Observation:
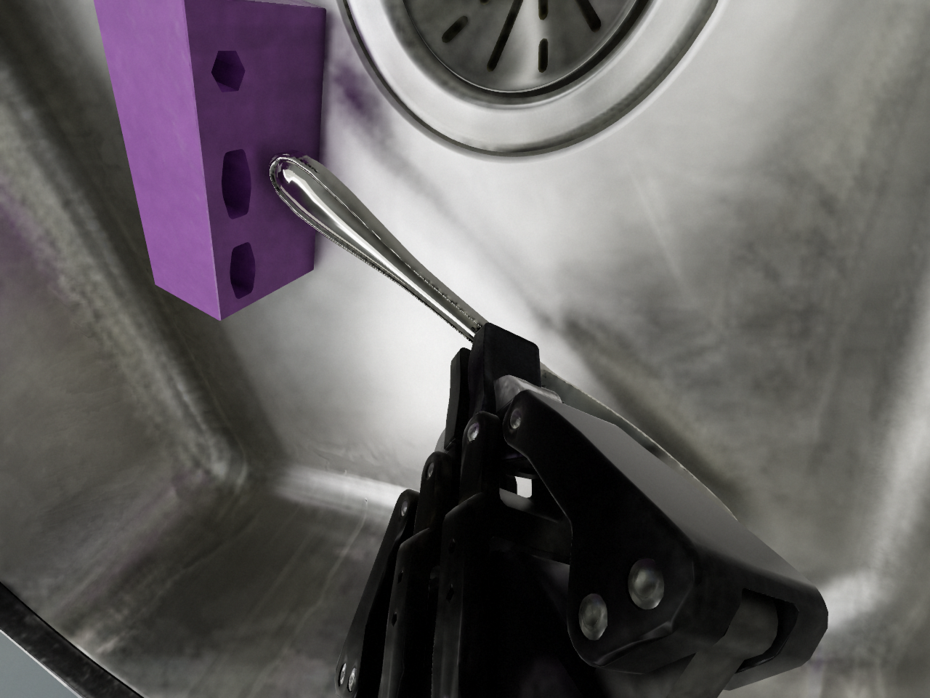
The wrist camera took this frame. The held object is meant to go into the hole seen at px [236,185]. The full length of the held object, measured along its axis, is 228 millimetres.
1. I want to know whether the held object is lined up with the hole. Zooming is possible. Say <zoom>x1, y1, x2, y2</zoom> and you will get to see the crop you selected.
<zoom>130, 60, 410, 340</zoom>
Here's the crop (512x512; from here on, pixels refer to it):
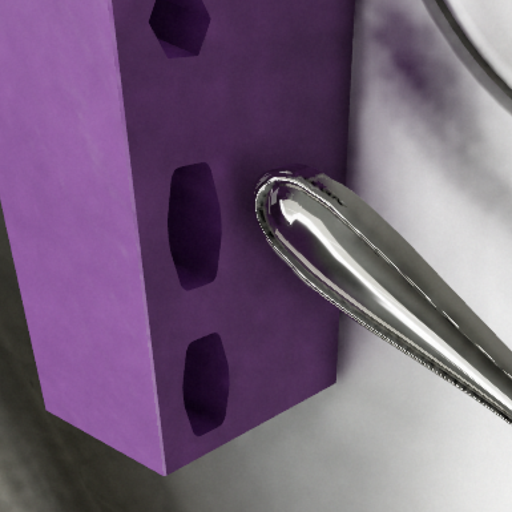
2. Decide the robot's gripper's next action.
Swing the held object's rear end 14 degrees toward the top of the picture and 13 degrees to the near side, pivoting on its leading end. Shift the held object 12 mm toward the bottom of the picture and 8 mm to the near side. Then push it straight in.
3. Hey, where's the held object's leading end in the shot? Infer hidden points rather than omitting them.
(262, 184)
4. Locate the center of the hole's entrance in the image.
(195, 228)
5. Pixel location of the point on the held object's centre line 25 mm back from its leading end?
(368, 272)
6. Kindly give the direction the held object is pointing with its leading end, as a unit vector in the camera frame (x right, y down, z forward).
[-0.77, -0.63, -0.07]
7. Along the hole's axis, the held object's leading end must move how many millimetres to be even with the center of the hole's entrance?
3 mm
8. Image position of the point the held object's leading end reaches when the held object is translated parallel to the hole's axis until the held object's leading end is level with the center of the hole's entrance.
(249, 178)
